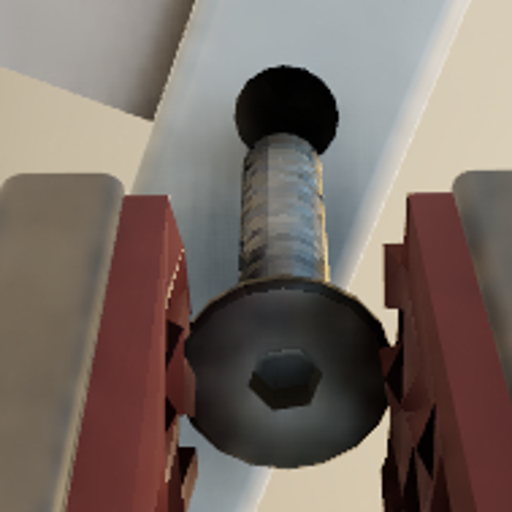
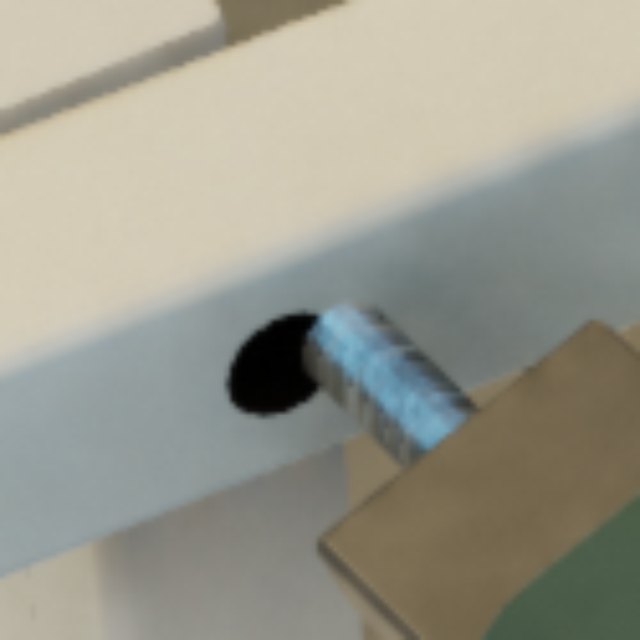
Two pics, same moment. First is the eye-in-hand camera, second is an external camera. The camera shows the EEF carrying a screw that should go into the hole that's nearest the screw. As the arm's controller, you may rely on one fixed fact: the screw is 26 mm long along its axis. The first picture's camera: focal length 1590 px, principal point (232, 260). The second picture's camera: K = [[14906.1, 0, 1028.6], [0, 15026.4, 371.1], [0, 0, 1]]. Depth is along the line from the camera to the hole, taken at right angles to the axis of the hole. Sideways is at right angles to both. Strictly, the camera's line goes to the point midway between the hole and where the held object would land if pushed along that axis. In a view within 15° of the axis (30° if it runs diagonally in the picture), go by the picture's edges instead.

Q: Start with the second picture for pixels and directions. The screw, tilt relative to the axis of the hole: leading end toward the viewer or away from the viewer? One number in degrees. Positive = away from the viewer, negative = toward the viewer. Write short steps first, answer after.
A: If it were straight, the screw would be seen about 49° from end-on
It's seen about 42° from end-on
Its back end leans 49 - 42 = 7° toward the viewer, so its leading end points away from the viewer
=> 7

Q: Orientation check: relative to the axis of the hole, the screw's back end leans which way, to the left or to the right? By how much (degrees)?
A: 5 deg right

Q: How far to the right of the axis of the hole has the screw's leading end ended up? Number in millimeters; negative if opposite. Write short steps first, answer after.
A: Leading end at (339, 338), hole at (284, 363)
Gap along the axis ≈ 0.6 mm
Pushed straight in, it lands at (333, 331)
Its miss has a component of 59.3 px to the right
Scale that way ≈ 20.09 px/mm
Offset = 59.3 / 20.09 = 3.0 mm
=> 3.0
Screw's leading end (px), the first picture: (281, 166)
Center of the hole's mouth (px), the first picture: (286, 116)
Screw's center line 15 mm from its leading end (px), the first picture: (283, 276)
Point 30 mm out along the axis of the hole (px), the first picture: (203, 314)
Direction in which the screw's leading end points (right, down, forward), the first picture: [0.02, -0.44, 0.90]
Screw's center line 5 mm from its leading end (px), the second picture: (387, 385)
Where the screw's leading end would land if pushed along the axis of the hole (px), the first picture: (282, 163)
